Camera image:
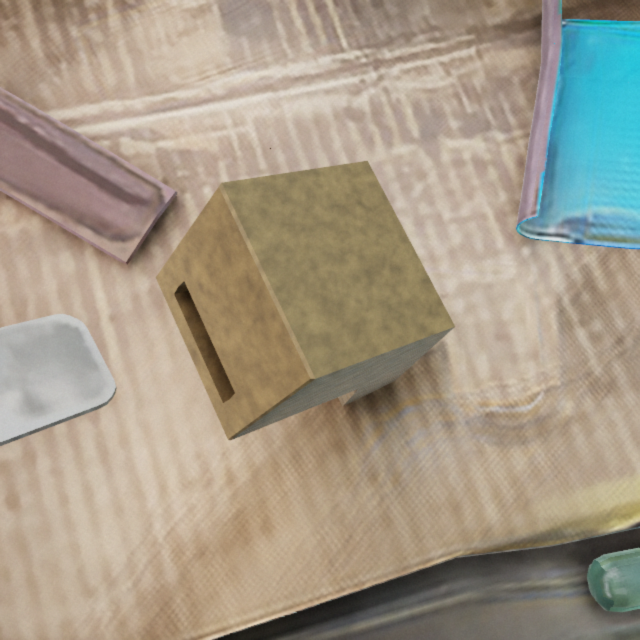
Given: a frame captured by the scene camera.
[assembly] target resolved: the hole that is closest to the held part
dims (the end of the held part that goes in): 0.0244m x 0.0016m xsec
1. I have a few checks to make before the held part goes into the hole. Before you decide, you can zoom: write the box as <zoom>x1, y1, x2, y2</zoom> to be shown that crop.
<zoom>0, 170, 380, 550</zoom>
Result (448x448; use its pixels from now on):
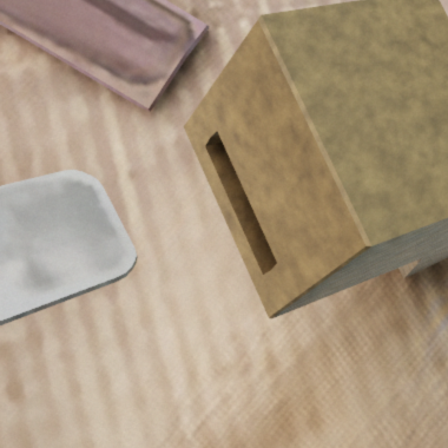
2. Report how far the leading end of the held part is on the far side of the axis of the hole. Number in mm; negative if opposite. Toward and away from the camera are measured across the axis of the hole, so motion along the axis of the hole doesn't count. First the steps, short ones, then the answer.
Leading end at (118, 217), hole at (240, 202)
Gap along the axis ≈ 27.8 mm
Pushed straight in, it lands at (255, 178)
Its miss has a component of 22.0 px to the near side
Scale that way ≈ 2.5 px/mm
Offset = 22.0 / 2.5 = 8.8 mm
So: -8.8
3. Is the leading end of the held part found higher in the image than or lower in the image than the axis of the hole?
Higher
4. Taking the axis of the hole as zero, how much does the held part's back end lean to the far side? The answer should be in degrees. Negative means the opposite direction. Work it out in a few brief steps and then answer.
If it were straight, the held part would be seen about 69° from end-on
It's seen about 74° from end-on
Its back end leans 74 - 69 = 5° to the far side, so its leading end points to the near side
So: 5
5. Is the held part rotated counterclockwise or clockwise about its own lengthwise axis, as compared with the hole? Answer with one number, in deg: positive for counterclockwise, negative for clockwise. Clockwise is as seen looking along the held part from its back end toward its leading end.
13
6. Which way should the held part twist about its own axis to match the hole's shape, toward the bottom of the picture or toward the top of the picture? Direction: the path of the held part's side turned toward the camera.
Down
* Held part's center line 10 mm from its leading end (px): (61, 235)
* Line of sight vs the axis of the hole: 62°
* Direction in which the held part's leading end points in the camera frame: [0.80, -0.27, 0.54]
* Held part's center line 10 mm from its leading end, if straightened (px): (61, 233)
